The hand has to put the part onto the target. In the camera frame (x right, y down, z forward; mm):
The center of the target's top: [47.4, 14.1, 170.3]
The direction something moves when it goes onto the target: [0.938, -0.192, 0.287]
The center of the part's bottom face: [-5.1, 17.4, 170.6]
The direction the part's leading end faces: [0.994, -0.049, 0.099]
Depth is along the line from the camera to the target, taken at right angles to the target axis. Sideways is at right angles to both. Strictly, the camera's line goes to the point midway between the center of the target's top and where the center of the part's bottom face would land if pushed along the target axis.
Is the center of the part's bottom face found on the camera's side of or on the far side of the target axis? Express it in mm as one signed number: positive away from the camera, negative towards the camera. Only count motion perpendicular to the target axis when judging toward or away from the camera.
14.2
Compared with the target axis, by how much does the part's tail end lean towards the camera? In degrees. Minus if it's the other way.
-10
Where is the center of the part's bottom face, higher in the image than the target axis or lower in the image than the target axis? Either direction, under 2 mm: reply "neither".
higher
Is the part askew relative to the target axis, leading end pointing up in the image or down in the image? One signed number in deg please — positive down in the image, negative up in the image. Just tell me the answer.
10
